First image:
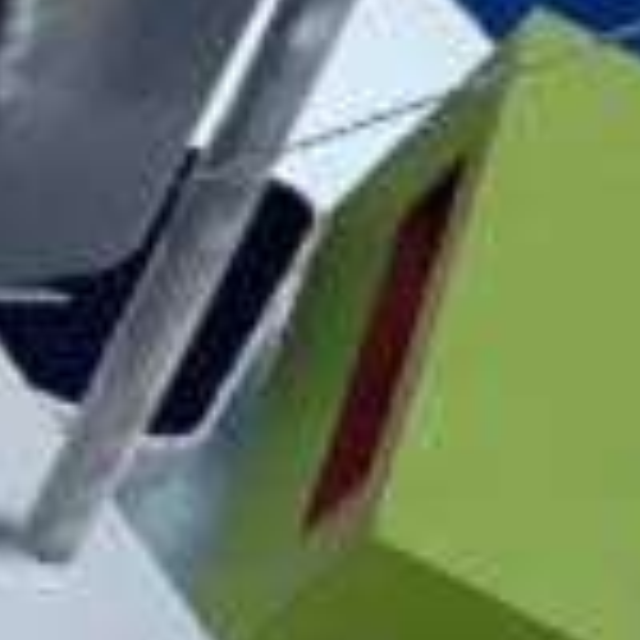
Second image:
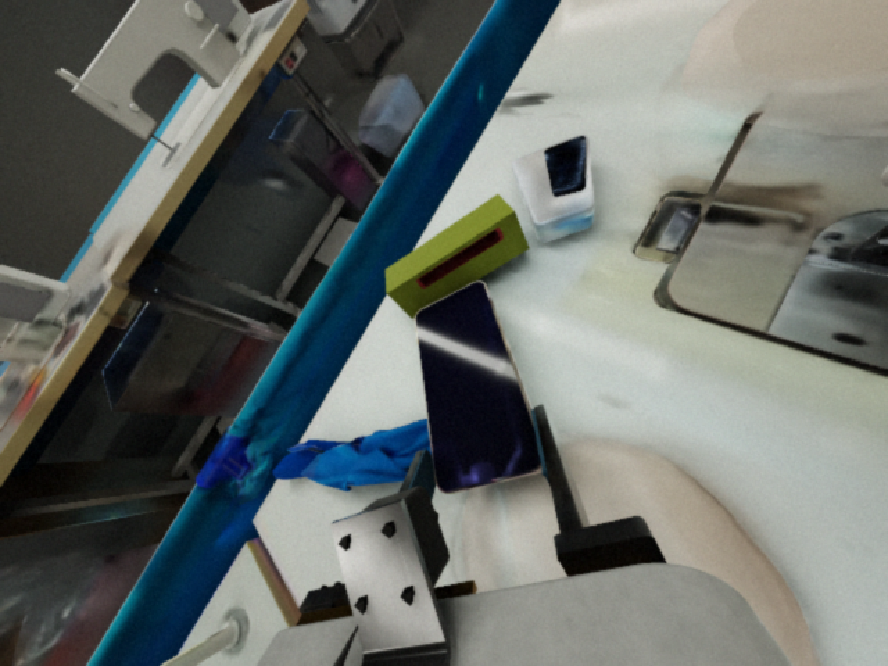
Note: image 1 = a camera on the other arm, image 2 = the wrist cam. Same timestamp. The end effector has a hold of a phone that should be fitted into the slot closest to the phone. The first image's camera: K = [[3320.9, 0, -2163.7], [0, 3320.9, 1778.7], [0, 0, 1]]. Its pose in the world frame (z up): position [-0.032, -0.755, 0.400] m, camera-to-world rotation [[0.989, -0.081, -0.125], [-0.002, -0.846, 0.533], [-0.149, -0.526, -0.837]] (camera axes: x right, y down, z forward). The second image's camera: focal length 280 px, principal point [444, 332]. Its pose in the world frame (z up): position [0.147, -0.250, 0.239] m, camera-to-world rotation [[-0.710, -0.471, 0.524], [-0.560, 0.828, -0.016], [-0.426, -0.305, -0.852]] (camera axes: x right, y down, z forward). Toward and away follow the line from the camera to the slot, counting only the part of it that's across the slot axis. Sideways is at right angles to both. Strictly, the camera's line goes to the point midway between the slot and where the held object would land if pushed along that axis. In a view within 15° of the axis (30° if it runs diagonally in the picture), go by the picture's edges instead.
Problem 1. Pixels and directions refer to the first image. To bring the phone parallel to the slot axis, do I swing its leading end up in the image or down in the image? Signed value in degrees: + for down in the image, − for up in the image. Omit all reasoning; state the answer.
4

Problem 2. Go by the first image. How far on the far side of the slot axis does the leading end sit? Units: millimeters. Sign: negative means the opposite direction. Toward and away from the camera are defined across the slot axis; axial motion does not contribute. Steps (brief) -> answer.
The first image: leading end at [252, 354], slot at [386, 340]
The second image: leading end at [448, 298], slot at [458, 259]
Let g be the gap along the axis, d the offset away from the first image's camera, and s the offset downward in the first image
s ≈ 9.0 mm
In the first image it looks 14.2 mm out along the axis: 0.96 g + 0.27 d = 14.2
In the second image it looks -23.0 mm across the axis (right is positive): -0.78 d + 0.62 s = -23.0
Solving: g = 4.5 mm, d = 36.6 mm
=> 36.6

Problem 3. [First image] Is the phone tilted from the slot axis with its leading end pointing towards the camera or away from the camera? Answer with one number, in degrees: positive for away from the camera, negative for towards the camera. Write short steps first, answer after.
If it were straight, the phone would be seen about 76° from end-on
It's seen about 86° from end-on
Its rear end leans 86 - 76 = 10° away from the camera, so its leading end points towards the camera
=> -10

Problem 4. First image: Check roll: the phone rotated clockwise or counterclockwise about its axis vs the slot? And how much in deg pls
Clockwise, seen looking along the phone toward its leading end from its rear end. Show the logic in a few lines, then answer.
Across its leading end, its midline runs from [232, 380] to [273, 327]
Matched to the slot, that would run from [232, 380] to [272, 327]
So it's rolled about 0°
=> 0°

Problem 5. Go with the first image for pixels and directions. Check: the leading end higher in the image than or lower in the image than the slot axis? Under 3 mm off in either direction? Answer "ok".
Lower

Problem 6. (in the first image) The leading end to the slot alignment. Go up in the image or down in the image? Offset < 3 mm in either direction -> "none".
Up

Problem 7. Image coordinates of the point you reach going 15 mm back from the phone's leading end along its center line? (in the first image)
[158, 316]

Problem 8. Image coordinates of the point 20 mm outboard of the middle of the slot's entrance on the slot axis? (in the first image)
[261, 277]

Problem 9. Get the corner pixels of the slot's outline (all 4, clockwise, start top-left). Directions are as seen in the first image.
[402, 216], [467, 154], [368, 475], [301, 534]

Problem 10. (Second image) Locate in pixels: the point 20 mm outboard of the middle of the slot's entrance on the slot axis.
[464, 271]

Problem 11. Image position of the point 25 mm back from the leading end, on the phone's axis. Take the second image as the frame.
[453, 318]

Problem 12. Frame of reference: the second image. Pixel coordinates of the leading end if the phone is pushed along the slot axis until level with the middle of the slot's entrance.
[447, 295]

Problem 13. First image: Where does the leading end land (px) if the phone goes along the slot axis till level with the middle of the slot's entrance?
[278, 367]

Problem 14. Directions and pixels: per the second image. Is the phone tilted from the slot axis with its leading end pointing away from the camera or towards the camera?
Towards

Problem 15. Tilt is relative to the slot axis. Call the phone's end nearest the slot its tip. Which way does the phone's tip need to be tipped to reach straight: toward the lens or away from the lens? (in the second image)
Away from the lens, by 10°.

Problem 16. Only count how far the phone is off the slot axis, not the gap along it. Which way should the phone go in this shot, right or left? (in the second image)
It should go right.

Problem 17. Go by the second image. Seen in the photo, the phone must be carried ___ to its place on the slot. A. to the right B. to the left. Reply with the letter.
A
